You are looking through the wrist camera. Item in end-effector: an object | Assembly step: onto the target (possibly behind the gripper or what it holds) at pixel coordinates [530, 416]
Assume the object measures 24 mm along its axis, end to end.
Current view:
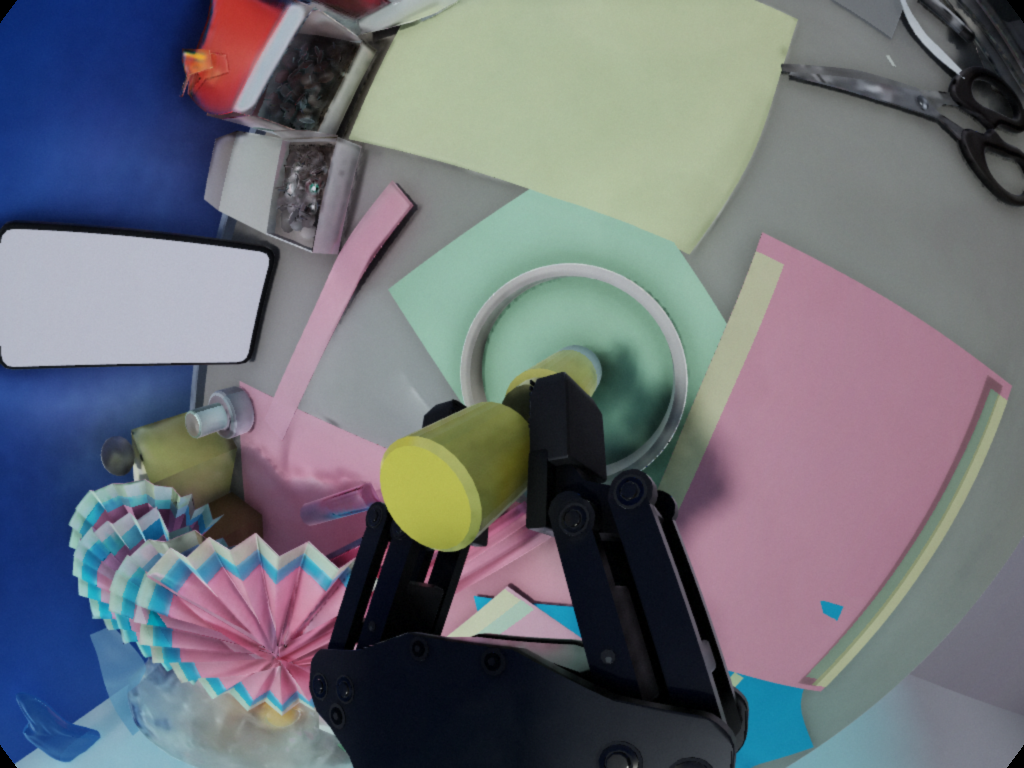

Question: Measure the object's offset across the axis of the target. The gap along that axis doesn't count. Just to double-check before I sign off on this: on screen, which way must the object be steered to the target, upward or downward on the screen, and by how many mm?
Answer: Upward, 1.4 mm

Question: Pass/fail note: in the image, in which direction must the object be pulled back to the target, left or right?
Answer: Right

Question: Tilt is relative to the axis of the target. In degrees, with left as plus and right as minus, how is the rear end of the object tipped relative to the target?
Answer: +9°

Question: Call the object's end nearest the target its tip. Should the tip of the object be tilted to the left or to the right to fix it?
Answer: The tip should be tilted to the left.

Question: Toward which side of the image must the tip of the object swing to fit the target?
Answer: Left
